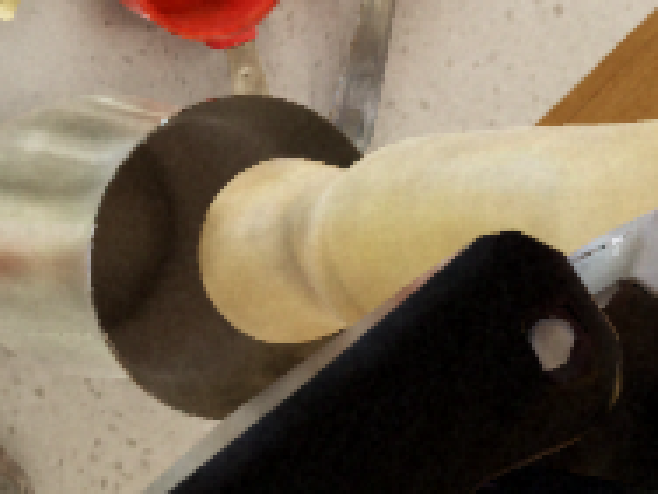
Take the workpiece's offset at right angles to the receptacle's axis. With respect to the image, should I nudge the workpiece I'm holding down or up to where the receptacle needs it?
down

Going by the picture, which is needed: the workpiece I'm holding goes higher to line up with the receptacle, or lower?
lower

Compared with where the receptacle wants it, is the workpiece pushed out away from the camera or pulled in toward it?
Pulled in

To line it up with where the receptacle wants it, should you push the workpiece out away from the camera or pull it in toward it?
Push out

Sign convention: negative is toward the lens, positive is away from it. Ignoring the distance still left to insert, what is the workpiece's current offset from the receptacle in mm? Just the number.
-1.6

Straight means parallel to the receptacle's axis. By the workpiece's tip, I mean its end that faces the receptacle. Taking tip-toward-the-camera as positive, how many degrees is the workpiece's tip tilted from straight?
-10.0 degrees

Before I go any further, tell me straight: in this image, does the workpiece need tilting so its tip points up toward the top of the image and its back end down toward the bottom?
Yes

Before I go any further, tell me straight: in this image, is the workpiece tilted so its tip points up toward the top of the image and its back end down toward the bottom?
No
